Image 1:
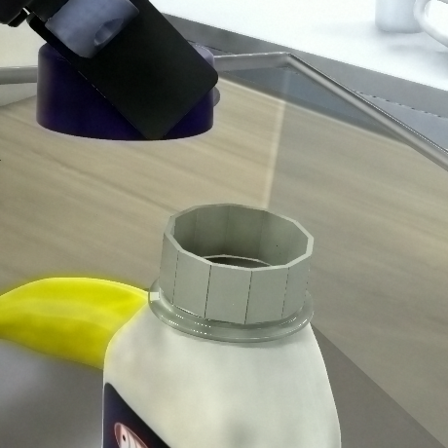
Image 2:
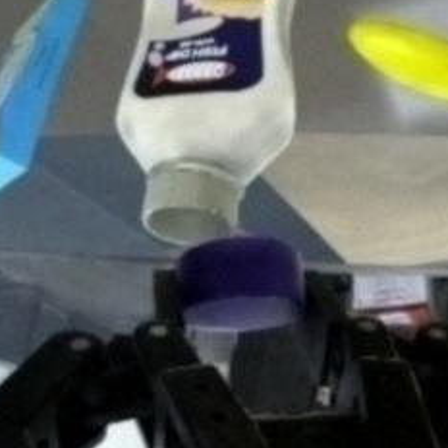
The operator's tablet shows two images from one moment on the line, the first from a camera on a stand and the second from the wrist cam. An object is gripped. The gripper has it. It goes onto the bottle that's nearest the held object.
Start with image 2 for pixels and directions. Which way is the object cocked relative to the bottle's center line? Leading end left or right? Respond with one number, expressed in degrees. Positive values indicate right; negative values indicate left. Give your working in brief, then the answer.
Leading end at (237, 262)
10 mm back along its center line: (239, 292)
If it were straight, that would be at (234, 292)
The difference has a component of 5.1 px right
At about 3.2 px/mm, that's 5.1 / 3.2 = 1.6 mm
Its back end leans asin(1.6 / 10) = 9° that way, so its leading end points left
Answer: -9

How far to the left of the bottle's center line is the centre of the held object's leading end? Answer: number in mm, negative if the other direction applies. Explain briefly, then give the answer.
Leading end at (237, 262), bottle at (188, 227)
Gap along the axis ≈ 22.0 mm
Pushed straight on, it lands at (243, 201)
Its miss has a component of 51.0 px right
Scale that way ≈ 2.79 px/mm
Offset = 51.0 / 2.79 = 18.3 mm
Answer: -18.3

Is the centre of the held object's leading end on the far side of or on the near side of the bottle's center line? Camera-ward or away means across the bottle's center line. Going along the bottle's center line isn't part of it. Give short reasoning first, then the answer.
Image 2: leading end at (237, 262), bottle at (188, 227)
Image 1: leading end at (125, 122), bottle at (240, 234)
Let g be the gap along the axis, d the offset away from image 2's camera, and s the offset to the right in image 2
s ≈ 18.3 mm
In image 2 it looks 8.9 mm out along the axis: 0.91 g + 0.42 d - 0.02 s = 8.9
In image 1 it looks -30.4 mm across the axis (right is positive): 0.94 d - 0.35 s = -30.4
Solving: g = 22.0 mm, d = -25.5 mm
Answer: Near side

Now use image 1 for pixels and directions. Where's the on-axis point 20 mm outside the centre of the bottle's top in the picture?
(249, 158)

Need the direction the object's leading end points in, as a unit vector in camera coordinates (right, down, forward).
[-0.08, 0.97, 0.24]

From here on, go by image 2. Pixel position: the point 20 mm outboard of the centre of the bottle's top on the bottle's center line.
(181, 276)

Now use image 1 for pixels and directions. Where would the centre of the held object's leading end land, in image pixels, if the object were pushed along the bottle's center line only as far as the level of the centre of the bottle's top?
(118, 205)

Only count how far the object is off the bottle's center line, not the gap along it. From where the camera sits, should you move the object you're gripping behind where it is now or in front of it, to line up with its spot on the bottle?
In front

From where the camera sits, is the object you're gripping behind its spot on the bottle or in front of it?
Behind
